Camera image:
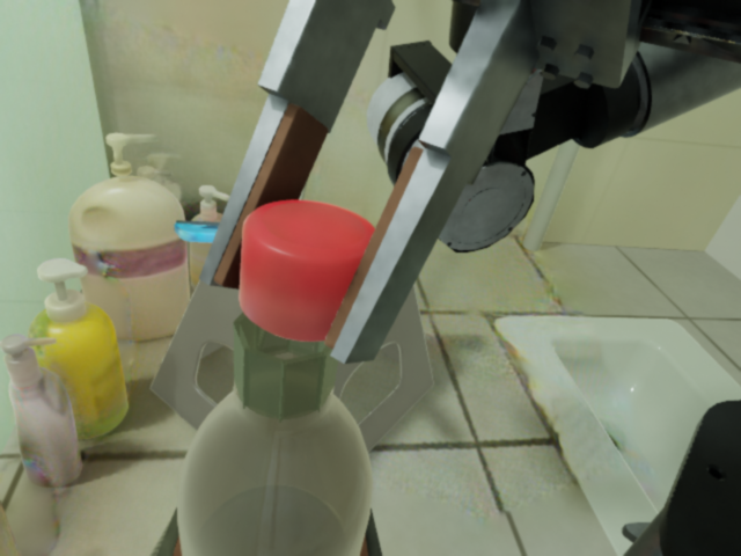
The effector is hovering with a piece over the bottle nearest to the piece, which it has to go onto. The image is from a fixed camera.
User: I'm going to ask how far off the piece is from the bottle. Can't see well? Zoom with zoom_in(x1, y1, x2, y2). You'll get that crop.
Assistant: zoom_in(170, 150, 380, 360)
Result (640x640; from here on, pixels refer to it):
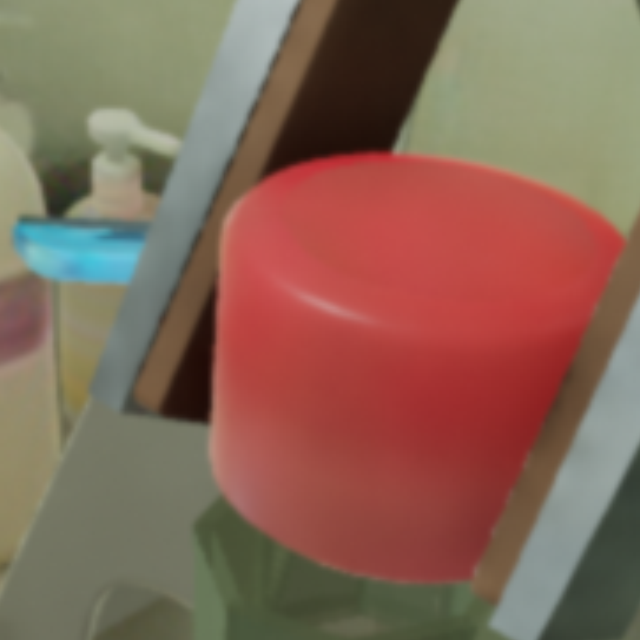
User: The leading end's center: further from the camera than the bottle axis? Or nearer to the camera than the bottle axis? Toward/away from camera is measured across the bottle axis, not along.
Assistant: further
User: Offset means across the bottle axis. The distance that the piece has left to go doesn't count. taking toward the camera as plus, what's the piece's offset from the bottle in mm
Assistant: -5.5 mm
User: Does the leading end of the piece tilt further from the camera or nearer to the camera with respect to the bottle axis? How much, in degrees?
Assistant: nearer, 3.9 degrees
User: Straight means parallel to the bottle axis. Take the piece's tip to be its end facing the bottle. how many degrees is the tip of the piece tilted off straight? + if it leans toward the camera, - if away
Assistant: +3.9°
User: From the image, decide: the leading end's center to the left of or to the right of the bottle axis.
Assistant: right
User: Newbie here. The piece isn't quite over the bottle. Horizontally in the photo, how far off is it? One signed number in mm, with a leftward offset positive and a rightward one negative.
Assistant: -3.2 mm
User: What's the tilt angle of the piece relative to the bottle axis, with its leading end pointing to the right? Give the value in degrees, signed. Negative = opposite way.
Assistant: -1.4
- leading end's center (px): (407, 477)
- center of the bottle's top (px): (361, 534)
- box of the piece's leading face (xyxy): [216, 380, 592, 595]
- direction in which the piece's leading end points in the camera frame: [-0.17, 0.85, 0.50]
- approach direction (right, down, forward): [-0.15, 0.81, 0.56]
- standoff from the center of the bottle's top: 1.8 mm
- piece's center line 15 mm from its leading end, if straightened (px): (423, 324)
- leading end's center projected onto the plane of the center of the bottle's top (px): (405, 494)
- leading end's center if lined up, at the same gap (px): (363, 517)
